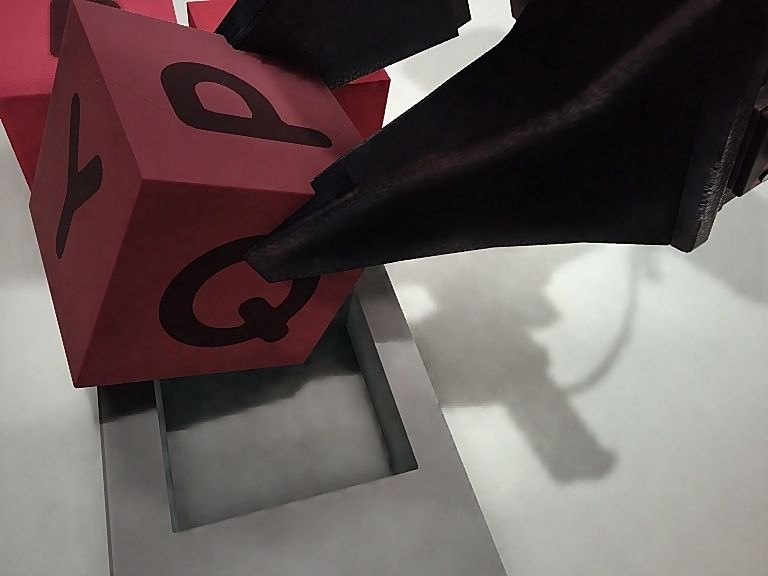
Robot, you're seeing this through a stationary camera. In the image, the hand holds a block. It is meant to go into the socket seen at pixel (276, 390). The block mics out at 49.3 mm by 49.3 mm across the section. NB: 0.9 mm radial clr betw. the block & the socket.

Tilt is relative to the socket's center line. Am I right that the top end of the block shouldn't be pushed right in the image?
Yes
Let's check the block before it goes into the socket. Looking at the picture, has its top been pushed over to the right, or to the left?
Right
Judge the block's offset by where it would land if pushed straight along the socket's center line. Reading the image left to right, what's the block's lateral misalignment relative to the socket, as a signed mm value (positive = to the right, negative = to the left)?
-21 mm
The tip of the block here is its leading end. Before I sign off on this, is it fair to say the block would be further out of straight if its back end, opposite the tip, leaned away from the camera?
Yes
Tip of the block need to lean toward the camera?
No
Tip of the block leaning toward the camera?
Yes
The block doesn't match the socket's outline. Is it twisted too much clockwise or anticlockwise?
anticlockwise
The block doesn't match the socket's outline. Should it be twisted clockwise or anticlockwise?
clockwise
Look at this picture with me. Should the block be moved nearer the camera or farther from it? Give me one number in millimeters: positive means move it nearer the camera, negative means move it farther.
+24 mm
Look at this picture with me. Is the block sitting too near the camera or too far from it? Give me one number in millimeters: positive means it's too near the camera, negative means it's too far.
-24 mm
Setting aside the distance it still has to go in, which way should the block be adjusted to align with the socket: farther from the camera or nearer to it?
Nearer
